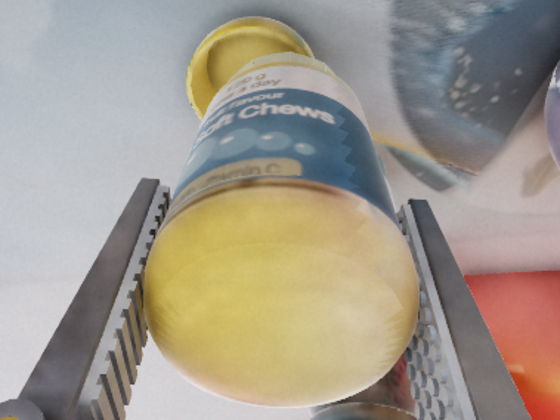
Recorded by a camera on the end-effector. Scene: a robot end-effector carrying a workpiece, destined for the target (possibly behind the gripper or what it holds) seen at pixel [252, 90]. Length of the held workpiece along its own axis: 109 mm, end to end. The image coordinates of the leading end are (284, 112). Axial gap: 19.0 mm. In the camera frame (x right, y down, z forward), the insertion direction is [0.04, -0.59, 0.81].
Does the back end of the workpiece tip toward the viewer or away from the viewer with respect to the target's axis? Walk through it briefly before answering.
If it were straight, the workpiece would be seen about 33° from end-on
It's seen about 27° from end-on
Its back end leans 33 - 27 = 6° toward the viewer, so its leading end points away from the viewer
Final answer: Toward
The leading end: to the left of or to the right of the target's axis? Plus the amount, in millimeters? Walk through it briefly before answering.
Leading end at (284, 112), target at (252, 90)
Gap along the axis ≈ 19.0 mm
Pushed straight in, it lands at (285, 89)
Its miss has a component of 33.1 px to the right
Scale that way ≈ 2.19 px/mm
Offset = 33.1 / 2.19 = 15.1 mm
Final answer: Right, 15.1 mm
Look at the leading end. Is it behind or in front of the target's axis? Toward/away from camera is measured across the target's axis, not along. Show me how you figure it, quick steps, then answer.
Leading end at (284, 112), target at (252, 90)
Gap along the axis ≈ 19.0 mm
Pushed straight in, it lands at (285, 89)
Its miss has a component of 3.5 px toward the viewer
Scale that way ≈ 1.91 px/mm
Offset = 3.5 / 1.91 = 1.8 mm
Final answer: In front
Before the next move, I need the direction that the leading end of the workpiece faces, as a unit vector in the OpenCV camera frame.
[0.03, -0.50, 0.86]
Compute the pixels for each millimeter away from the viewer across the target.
1.9
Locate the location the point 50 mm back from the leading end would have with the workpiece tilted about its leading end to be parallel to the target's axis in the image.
(281, 195)
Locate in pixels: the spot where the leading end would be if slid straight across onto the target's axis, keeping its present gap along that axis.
(248, 112)
